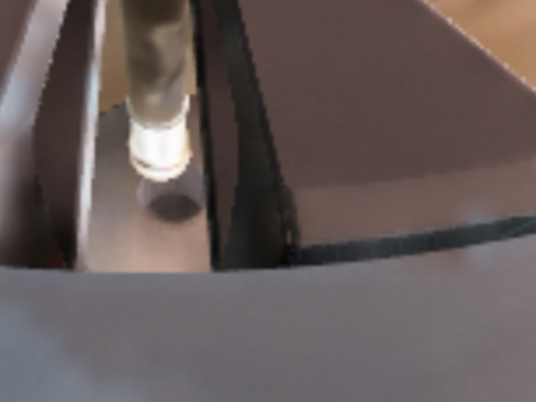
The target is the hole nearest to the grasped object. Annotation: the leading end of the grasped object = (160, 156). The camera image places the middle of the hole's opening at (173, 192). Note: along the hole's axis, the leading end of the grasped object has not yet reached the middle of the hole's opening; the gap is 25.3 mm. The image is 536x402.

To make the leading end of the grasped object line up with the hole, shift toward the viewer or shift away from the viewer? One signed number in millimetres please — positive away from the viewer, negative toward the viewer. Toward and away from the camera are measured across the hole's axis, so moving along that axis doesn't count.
-0.1

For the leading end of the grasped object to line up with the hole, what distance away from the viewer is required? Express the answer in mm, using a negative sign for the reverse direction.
-0.1

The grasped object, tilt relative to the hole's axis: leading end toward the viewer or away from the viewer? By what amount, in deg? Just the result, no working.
0°

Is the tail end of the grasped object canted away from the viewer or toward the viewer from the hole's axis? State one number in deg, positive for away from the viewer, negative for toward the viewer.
0

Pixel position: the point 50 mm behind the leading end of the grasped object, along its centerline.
(155, 60)

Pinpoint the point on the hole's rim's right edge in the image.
(208, 191)

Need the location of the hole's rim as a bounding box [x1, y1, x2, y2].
[138, 162, 208, 223]

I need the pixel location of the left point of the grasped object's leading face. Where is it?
(131, 157)

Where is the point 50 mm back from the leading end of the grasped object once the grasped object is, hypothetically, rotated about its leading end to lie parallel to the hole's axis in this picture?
(157, 58)

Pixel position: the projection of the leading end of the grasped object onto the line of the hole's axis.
(173, 157)

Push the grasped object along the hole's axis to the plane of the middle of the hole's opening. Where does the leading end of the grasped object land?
(161, 192)

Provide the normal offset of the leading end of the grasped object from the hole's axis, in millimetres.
3.0 mm

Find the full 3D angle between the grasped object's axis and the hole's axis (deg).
1°
